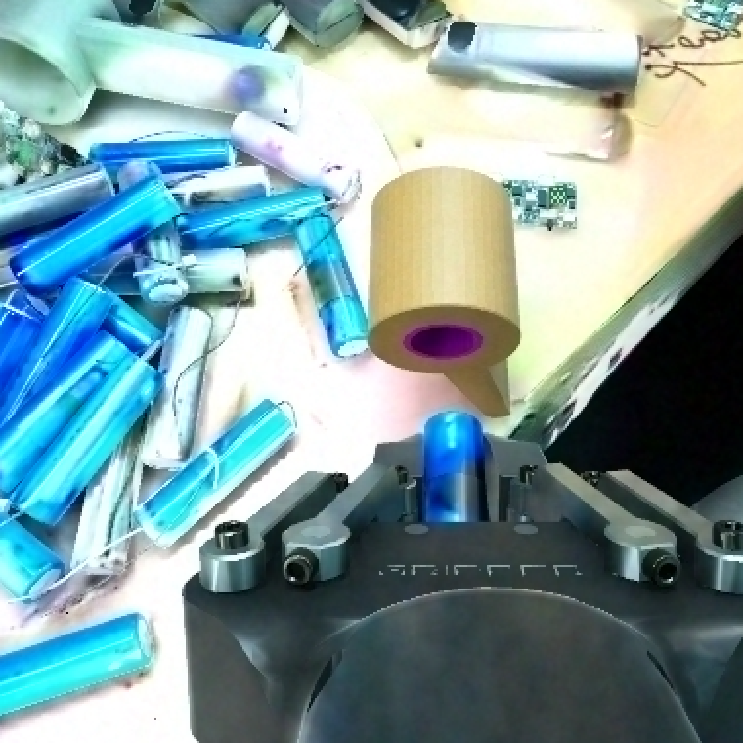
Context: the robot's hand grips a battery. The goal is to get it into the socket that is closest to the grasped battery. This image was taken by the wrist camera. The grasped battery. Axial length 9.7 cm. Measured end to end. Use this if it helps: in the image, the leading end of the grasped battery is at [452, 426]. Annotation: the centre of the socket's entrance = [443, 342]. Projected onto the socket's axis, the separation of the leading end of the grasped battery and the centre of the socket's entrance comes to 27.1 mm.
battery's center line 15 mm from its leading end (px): [453, 469]
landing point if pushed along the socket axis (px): [451, 347]
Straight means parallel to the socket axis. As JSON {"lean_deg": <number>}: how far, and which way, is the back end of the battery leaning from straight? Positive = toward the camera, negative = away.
{"lean_deg": 15}
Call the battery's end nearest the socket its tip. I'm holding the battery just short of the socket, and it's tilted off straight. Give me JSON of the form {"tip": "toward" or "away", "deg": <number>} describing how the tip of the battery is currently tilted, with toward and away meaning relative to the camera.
{"tip": "away", "deg": 15}
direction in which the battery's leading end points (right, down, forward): [0.02, -0.75, 0.66]
